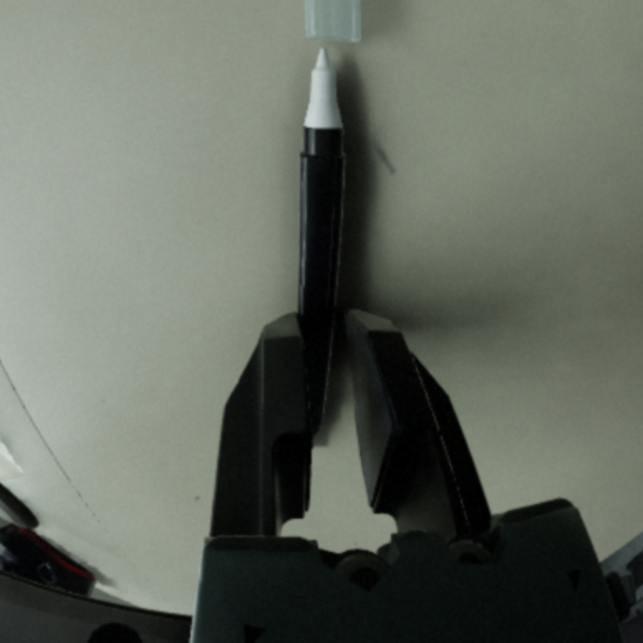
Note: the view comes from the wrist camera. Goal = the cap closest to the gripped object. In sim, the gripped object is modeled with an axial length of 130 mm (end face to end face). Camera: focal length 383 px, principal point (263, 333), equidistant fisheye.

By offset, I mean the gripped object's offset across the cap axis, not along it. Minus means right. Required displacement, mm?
-2.1 mm

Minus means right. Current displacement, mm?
2.1 mm

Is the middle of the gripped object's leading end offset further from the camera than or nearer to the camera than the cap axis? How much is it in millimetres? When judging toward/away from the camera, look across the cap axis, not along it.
Unclear from this view: probably between 9.0 mm nearer and 5.0 mm further. A closer look or another angle would help.
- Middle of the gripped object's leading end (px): (323, 47)
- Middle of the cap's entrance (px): (334, 39)
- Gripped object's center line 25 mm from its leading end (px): (322, 160)
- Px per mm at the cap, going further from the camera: 0.5
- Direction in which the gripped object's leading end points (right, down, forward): [-0.03, -0.79, -0.61]
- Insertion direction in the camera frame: [-0.04, -0.79, -0.61]
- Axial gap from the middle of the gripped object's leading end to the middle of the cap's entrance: 1.7 mm
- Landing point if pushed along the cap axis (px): (323, 39)
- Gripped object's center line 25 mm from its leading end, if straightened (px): (323, 160)
